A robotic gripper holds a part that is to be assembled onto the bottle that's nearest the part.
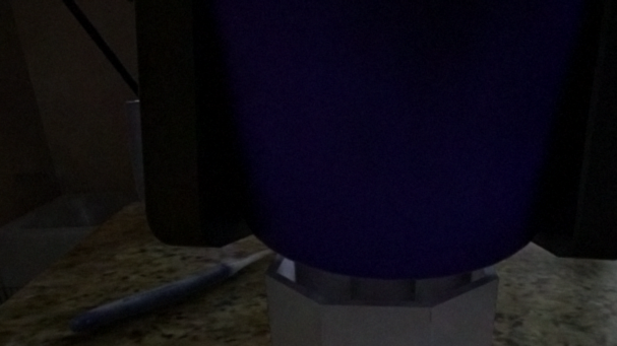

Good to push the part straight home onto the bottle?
No. Swing the part's back end 10° farther from the camera, pivoting on its lower end. Move the part 1 mm left and 2 mm farther from the camera. Then push it straight on.
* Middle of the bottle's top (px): (381, 258)
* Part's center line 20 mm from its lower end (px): (397, 33)
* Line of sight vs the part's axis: 65°
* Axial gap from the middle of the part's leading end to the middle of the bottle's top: 7 mm
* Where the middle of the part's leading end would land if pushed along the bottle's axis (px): (388, 262)
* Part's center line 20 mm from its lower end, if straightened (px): (392, 32)
